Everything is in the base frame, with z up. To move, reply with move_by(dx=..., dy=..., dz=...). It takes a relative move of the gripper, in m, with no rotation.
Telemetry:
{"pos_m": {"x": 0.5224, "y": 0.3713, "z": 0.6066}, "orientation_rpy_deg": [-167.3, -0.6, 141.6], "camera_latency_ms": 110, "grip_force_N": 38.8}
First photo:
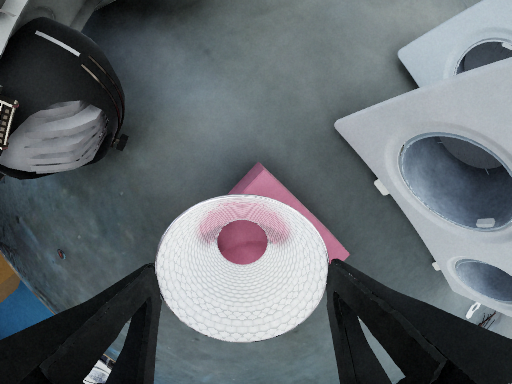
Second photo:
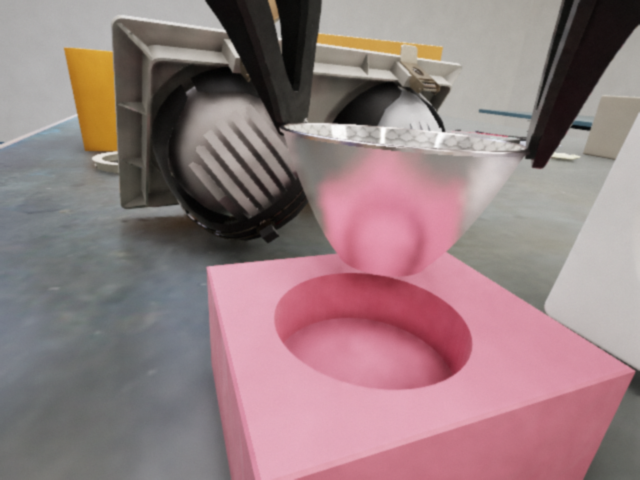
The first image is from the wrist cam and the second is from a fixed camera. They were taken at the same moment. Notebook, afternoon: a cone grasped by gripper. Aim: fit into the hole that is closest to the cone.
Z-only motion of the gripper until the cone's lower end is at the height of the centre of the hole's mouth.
move_by(dx=0.0000, dy=0.0000, dz=-0.0058)
